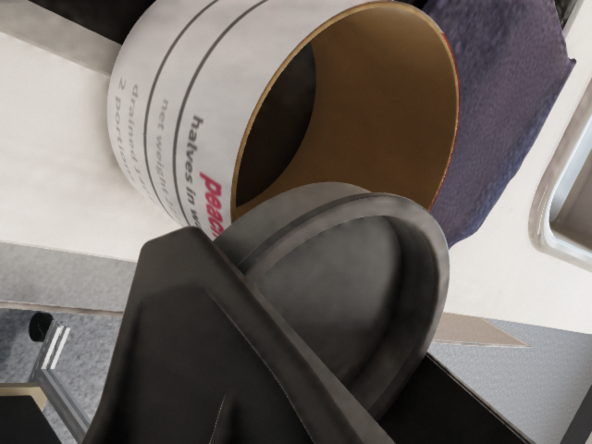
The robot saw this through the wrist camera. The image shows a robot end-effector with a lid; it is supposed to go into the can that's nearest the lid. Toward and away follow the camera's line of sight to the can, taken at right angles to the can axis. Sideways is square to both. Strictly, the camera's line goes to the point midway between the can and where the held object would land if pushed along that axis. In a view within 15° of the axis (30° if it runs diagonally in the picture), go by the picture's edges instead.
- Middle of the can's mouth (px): [359, 165]
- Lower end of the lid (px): [289, 321]
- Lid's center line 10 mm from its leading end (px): [320, 350]
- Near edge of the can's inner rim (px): [269, 88]
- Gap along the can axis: 4 mm
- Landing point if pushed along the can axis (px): [275, 311]
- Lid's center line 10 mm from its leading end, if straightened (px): [323, 347]

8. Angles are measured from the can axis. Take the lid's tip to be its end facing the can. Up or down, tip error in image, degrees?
Up 4°

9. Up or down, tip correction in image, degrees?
Down 4°

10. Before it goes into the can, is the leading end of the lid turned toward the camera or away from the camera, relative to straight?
away

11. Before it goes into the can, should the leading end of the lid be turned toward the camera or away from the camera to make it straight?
toward
